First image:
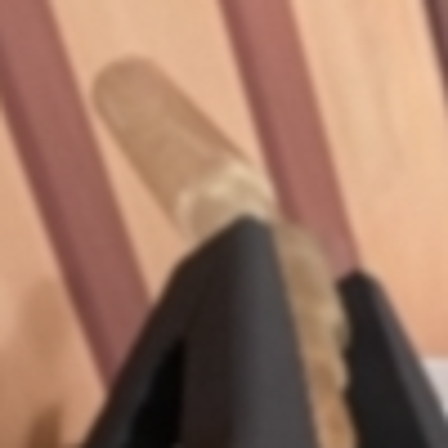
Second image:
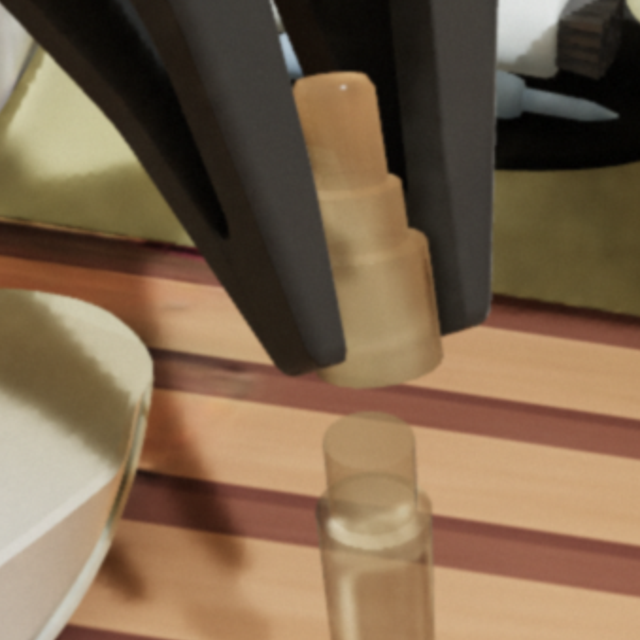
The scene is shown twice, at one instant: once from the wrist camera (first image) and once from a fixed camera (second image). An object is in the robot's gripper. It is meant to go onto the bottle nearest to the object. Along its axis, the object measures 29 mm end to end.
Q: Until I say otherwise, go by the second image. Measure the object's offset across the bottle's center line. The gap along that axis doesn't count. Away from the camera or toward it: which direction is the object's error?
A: Away from the camera.

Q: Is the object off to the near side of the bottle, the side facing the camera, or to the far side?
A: far

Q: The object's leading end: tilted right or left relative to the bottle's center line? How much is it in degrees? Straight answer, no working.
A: right, 6.1 degrees

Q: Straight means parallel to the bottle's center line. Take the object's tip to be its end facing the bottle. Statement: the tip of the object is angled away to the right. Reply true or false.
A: true

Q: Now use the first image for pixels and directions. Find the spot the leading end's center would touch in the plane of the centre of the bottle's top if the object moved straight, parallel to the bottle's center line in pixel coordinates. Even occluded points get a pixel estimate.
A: (240, 237)

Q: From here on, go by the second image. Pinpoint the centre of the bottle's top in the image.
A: (369, 439)

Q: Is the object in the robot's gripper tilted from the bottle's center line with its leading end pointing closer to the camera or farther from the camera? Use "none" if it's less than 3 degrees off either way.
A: closer

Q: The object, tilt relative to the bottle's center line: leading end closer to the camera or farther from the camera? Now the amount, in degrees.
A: closer, 14.4 degrees

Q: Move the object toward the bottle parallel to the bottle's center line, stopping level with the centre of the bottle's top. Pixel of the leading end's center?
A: (383, 434)

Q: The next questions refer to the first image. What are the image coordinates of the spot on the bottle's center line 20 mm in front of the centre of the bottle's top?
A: (308, 312)

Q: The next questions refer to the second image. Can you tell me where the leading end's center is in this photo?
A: (379, 362)

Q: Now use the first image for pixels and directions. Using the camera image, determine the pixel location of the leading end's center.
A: (266, 270)

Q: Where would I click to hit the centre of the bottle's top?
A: (251, 242)

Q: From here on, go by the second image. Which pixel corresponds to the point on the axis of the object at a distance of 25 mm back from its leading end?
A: (339, 122)

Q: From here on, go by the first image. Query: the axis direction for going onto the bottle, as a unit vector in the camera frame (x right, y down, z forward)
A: [-0.40, -0.21, 0.89]

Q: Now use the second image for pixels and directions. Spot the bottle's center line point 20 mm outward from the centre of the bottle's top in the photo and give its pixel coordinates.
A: (359, 287)
